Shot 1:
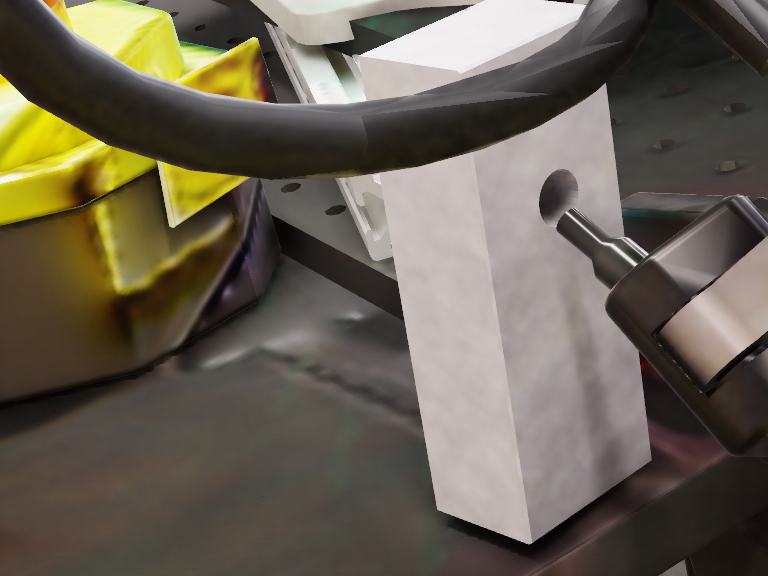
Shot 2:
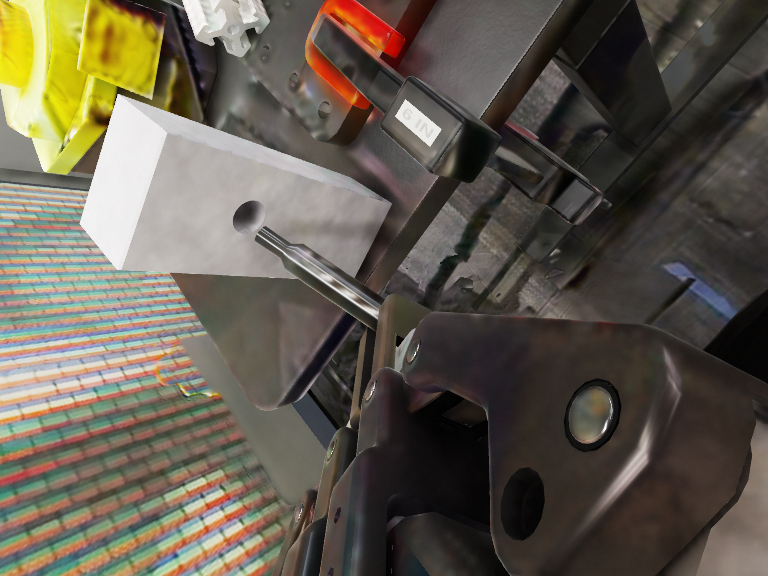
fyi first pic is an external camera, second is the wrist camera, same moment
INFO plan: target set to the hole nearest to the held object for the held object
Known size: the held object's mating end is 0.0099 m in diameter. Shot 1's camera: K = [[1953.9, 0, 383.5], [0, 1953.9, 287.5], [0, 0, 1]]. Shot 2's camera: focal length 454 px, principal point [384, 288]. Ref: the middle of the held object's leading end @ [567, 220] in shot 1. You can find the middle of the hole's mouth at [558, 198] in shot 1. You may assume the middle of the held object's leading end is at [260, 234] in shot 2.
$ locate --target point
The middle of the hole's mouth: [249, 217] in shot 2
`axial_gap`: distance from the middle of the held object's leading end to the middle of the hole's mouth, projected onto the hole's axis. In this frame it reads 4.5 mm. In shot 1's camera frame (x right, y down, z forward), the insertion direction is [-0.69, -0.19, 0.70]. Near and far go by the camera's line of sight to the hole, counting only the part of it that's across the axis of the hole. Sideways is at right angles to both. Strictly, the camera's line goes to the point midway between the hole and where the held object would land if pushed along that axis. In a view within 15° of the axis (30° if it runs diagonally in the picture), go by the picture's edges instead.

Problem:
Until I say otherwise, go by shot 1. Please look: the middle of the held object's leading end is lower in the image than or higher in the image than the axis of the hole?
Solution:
Lower
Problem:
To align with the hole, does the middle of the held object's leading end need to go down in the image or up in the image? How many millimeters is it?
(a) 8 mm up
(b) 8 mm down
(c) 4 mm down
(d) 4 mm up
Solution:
d
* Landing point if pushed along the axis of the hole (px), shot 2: [252, 227]
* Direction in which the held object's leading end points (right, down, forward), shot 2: [-0.83, -0.56, 0.06]
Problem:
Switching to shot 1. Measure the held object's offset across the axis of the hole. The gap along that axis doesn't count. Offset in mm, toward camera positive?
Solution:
1 mm
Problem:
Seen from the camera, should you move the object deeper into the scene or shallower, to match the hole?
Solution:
Deeper
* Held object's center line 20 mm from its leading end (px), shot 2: [312, 269]
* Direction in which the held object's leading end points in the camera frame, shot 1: [-0.63, -0.58, 0.52]
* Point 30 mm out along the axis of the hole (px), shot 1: [680, 223]
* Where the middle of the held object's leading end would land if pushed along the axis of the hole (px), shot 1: [550, 216]
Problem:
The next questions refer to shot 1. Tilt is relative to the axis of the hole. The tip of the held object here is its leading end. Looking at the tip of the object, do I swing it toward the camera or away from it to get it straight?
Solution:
Away
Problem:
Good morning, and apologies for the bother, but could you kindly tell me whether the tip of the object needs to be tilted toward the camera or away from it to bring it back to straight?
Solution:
Away
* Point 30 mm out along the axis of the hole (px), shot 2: [308, 266]
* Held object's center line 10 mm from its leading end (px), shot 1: [603, 250]
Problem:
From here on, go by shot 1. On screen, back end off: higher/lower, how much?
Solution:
Lower, 24°
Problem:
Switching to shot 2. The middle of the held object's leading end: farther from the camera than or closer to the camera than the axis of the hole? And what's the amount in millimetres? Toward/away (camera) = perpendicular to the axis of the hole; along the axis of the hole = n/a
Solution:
4 mm farther
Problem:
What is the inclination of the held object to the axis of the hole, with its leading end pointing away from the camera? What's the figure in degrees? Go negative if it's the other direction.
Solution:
-25
